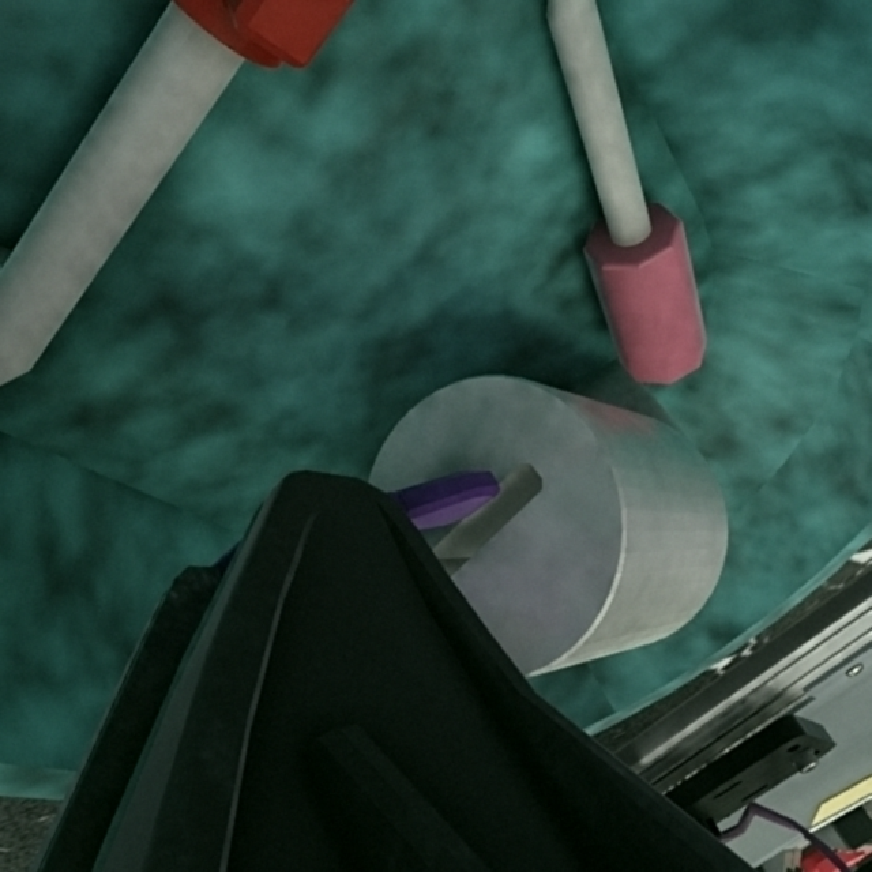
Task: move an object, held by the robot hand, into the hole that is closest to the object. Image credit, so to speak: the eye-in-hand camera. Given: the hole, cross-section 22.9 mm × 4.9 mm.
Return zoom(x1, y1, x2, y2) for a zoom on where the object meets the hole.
zoom(330, 360, 660, 690)
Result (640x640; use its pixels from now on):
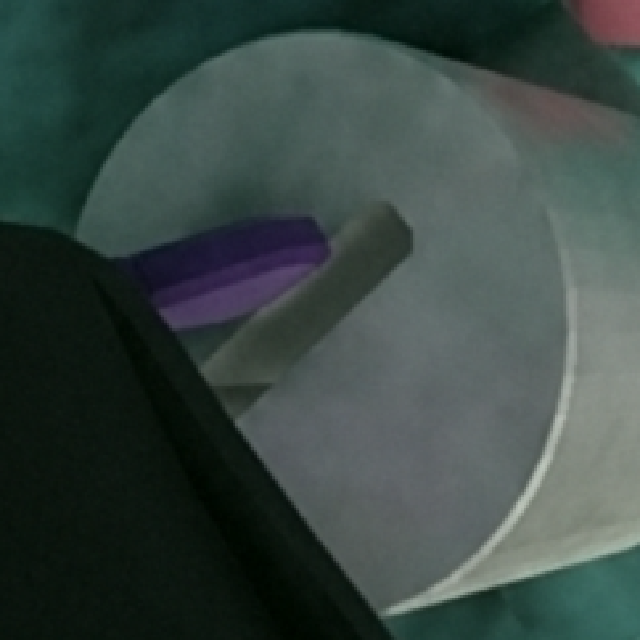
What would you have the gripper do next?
Swing the object's back end 6 degrees toward the top of the picture, pivoting on its leading end. Twist it 8 degrees anticlockwise, as seen from its back end. Move the object 1 mm toward the bottom of the picture and 4 mm toward the viewer. Then push it straight in.
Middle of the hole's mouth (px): (292, 322)
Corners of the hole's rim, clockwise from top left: (172, 395), (381, 190), (422, 243), (206, 448)
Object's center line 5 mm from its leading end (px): (178, 320)
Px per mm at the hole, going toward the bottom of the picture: 14.0
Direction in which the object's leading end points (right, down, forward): [0.55, -0.01, 0.83]
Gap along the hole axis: 3 mm
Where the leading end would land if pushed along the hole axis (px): (243, 314)
